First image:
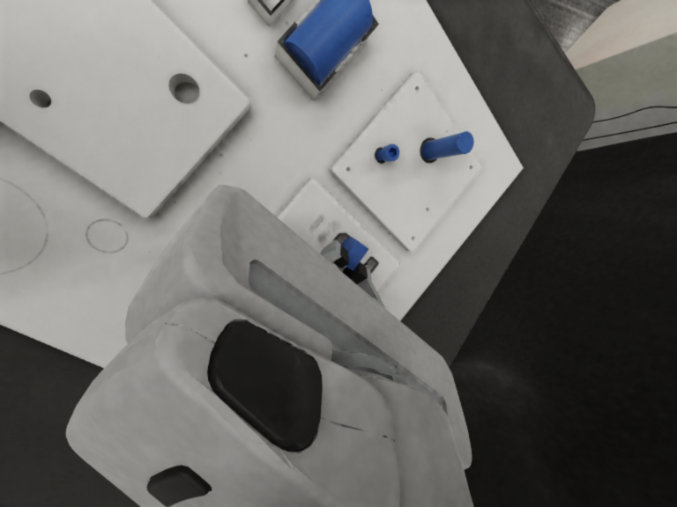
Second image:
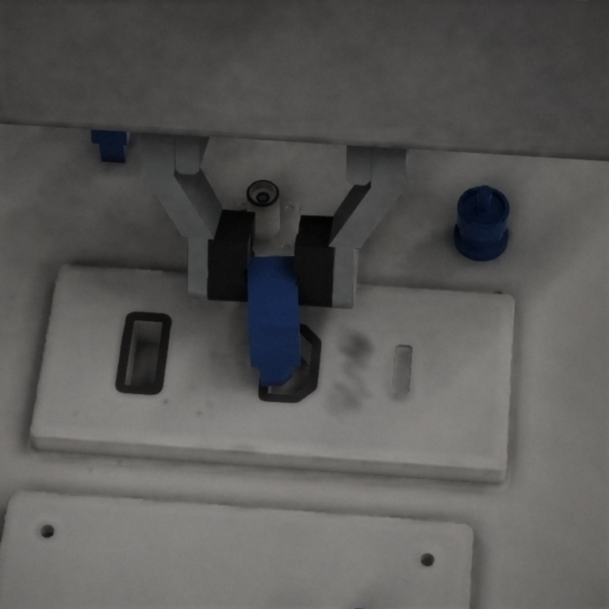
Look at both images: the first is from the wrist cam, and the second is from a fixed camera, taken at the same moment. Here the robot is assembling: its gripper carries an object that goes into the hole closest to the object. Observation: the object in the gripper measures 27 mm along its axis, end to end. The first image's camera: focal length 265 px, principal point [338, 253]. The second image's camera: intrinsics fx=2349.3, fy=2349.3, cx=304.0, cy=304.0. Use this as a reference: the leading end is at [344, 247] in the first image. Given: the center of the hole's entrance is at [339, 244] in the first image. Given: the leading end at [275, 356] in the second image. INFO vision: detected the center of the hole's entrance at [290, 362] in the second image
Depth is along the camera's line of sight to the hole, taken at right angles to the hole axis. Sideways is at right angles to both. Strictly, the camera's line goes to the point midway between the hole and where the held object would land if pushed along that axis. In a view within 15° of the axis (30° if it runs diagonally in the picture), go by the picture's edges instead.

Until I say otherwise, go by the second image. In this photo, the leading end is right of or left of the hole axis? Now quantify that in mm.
Left, 3.5 mm

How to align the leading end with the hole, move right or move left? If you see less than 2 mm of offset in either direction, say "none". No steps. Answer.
Right

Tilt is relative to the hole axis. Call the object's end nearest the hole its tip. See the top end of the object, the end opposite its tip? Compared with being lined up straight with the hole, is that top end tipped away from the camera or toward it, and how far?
Away from the camera, 4 degrees.

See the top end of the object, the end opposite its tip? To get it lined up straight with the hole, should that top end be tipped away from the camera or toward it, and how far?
Toward the camera, 4 degrees.
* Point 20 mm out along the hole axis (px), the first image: [348, 249]
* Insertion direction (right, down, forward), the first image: [-0.33, -0.21, 0.92]
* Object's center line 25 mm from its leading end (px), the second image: [273, 296]
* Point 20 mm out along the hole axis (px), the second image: [289, 319]
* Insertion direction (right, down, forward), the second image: [0.01, 0.54, 0.84]
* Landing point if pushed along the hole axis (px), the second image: [276, 363]
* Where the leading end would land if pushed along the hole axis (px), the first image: [342, 246]
